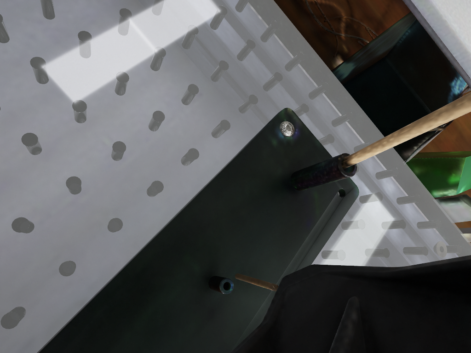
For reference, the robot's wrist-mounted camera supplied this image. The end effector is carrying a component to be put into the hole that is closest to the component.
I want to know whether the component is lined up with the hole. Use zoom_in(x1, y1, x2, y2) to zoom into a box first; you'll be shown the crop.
zoom_in(200, 220, 300, 320)
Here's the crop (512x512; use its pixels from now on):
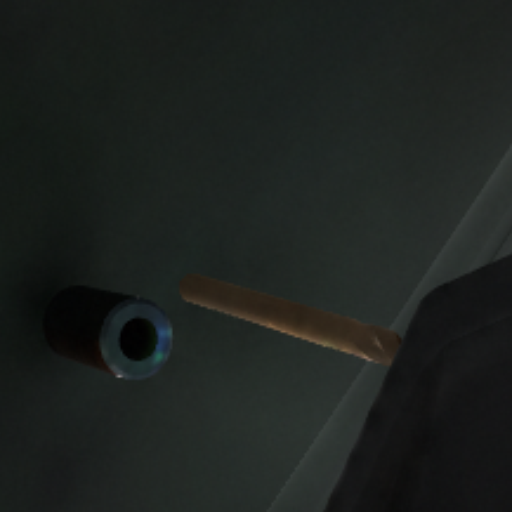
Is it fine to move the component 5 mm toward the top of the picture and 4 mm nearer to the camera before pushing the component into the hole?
No. That move goes the wrong way. Swing the component's tail end 3° toward the top of the picture, pivoting on its leading end. Shift the component 5 mm toward the bottom of the picture and 4 mm nearer to the camera. Then push it straight in.
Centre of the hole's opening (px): (138, 339)
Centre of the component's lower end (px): (190, 286)
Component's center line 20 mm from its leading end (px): (302, 321)
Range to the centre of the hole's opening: 14.4 cm
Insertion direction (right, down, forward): [-0.40, 0.20, 0.89]
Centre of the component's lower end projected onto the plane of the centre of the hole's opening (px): (188, 286)
